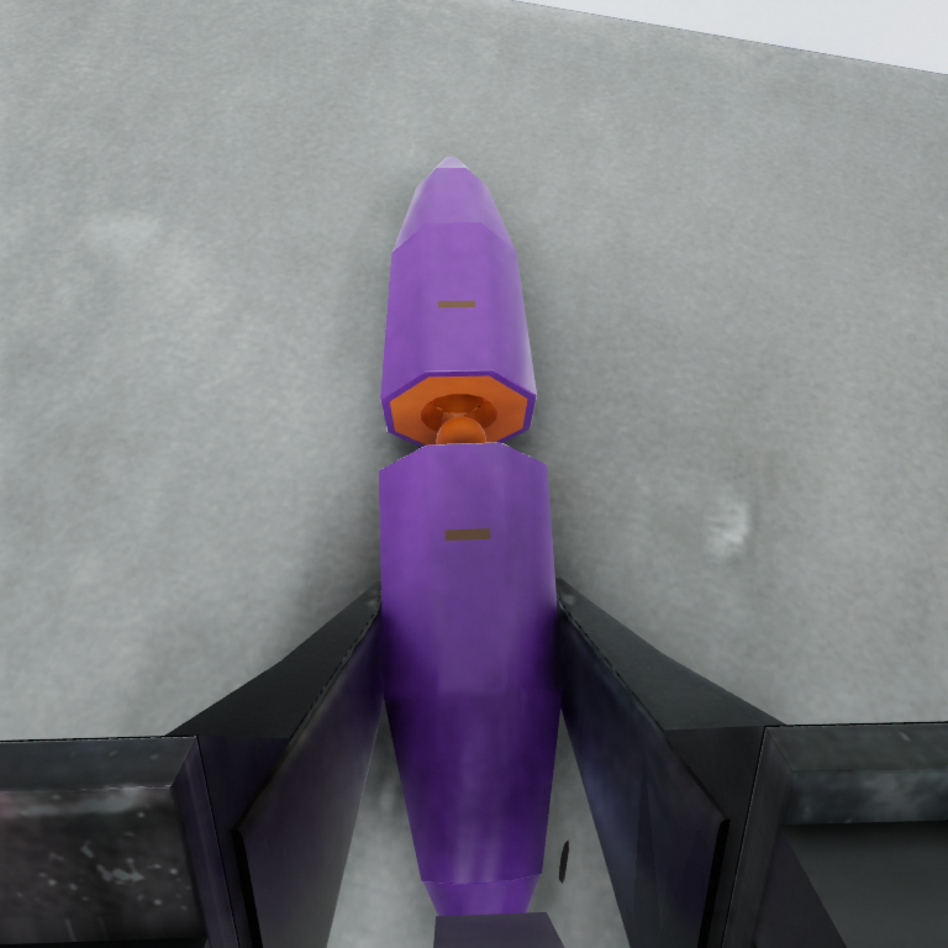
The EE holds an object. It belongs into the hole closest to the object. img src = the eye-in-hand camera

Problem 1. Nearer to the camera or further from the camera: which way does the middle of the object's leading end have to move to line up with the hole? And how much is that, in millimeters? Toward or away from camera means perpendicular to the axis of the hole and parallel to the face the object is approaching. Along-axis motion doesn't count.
Further, 1.9 mm
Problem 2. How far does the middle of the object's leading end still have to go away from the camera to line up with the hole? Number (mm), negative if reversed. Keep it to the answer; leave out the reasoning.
1.9
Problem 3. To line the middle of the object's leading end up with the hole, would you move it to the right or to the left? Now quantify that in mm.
Left, 0.3 mm
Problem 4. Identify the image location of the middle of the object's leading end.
(460, 420)
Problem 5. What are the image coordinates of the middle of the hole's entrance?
(459, 414)
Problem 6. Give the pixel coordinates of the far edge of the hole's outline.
(459, 433)
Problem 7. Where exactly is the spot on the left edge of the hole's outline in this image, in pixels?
(422, 416)
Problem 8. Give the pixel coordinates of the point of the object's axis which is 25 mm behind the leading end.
(465, 525)
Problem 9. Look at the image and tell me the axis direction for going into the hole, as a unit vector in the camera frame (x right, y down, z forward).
[-0.04, -0.90, 0.44]
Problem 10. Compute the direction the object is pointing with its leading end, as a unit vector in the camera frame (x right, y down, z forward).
[-0.05, -0.90, 0.43]
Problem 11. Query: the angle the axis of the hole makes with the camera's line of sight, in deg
59°
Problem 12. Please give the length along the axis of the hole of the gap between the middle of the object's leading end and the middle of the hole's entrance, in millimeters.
2.5 mm
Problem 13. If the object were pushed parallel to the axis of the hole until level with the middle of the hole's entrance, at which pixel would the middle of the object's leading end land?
(460, 410)
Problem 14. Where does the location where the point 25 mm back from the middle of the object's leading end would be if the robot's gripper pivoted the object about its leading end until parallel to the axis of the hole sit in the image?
(463, 525)
